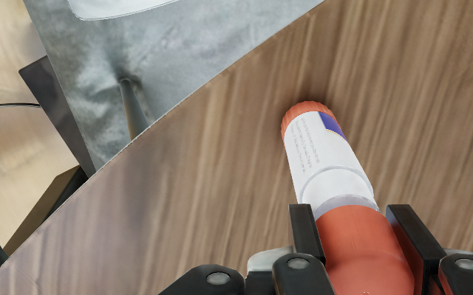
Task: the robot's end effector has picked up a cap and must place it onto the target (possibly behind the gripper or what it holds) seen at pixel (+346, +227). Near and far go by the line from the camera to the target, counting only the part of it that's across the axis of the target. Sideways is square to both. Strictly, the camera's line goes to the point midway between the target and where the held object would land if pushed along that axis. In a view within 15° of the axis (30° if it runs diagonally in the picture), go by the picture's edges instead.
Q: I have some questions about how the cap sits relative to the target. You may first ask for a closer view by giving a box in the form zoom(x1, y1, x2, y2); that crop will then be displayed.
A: zoom(290, 155, 430, 295)
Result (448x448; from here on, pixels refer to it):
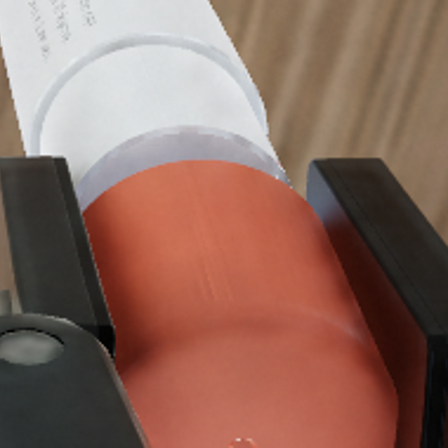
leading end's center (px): (193, 282)
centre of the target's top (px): (180, 231)
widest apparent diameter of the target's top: 237 px
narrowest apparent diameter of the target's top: 204 px
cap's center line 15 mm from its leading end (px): (220, 373)
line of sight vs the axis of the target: 31°
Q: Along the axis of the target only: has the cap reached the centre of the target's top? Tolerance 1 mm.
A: no
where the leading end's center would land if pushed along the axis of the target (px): (184, 257)
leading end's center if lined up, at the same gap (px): (189, 256)
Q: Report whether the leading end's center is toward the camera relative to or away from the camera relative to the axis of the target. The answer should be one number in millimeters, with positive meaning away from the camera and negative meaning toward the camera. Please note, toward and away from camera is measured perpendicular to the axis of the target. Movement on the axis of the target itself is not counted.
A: +2.8
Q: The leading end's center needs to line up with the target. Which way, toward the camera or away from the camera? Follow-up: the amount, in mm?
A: 2.8 mm toward
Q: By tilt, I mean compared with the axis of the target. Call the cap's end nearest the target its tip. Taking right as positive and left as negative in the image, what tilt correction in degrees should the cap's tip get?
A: -2°
